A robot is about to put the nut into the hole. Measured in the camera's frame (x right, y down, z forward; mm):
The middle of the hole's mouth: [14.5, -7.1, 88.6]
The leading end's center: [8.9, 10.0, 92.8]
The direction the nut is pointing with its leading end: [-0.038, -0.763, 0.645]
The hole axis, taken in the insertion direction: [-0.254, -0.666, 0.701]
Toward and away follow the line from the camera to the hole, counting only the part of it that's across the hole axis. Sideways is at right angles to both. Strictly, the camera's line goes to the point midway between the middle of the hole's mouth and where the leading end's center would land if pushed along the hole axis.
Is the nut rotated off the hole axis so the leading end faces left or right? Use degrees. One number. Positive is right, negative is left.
13.9

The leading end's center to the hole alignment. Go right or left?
right

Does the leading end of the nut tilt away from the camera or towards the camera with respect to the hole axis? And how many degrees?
towards, 0.9°

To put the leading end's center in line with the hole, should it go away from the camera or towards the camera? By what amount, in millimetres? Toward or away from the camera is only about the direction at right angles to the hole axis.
towards, 11 mm
